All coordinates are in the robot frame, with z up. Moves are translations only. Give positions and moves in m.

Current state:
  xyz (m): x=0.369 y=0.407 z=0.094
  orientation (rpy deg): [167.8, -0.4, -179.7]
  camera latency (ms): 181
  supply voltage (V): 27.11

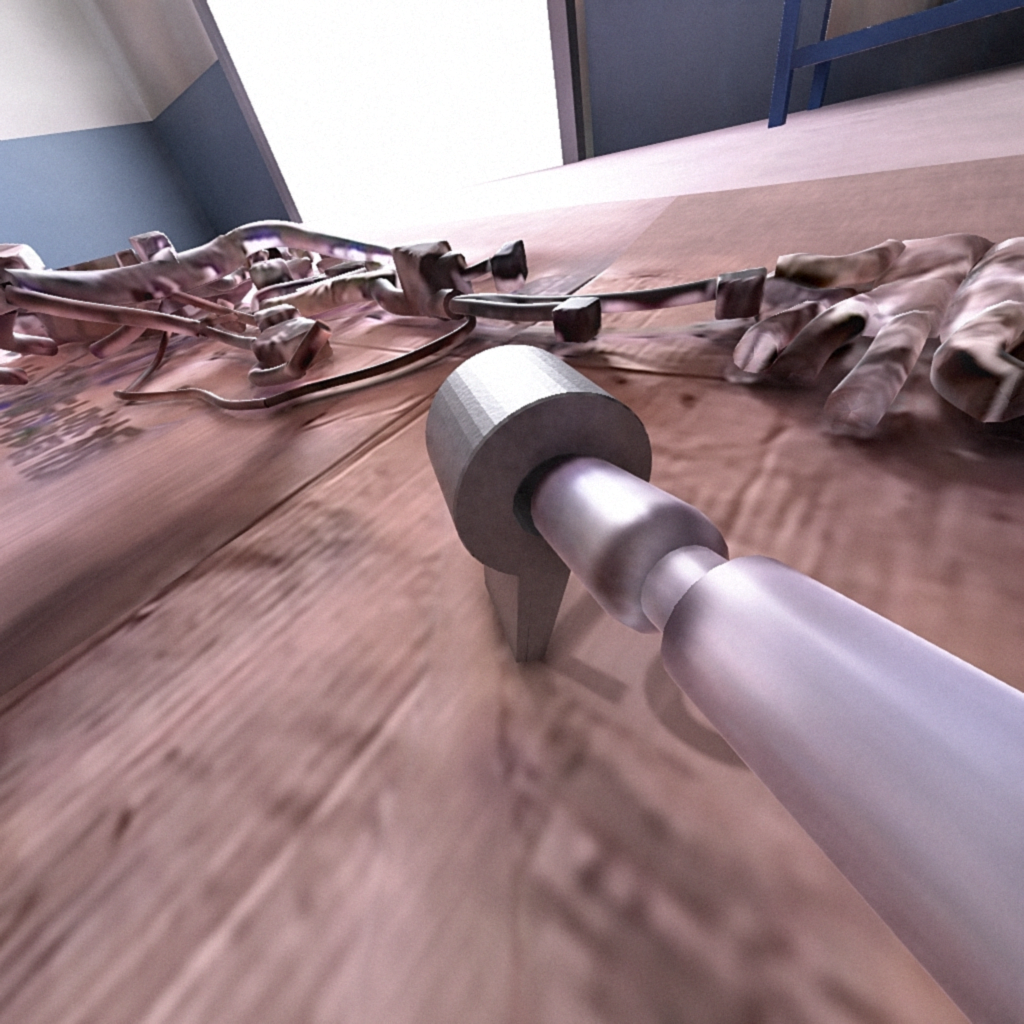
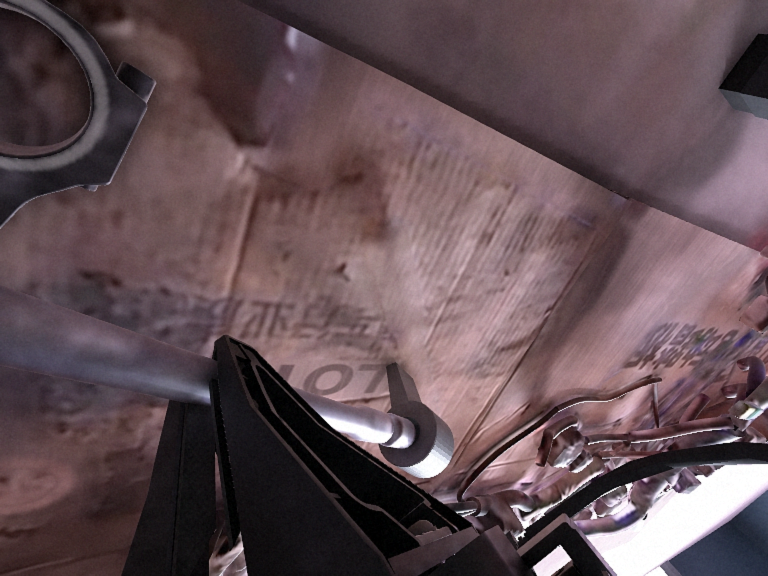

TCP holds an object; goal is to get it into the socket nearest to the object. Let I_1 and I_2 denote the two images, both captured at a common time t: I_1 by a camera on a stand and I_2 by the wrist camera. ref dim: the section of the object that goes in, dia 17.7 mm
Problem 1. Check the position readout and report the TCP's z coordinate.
0.094 m
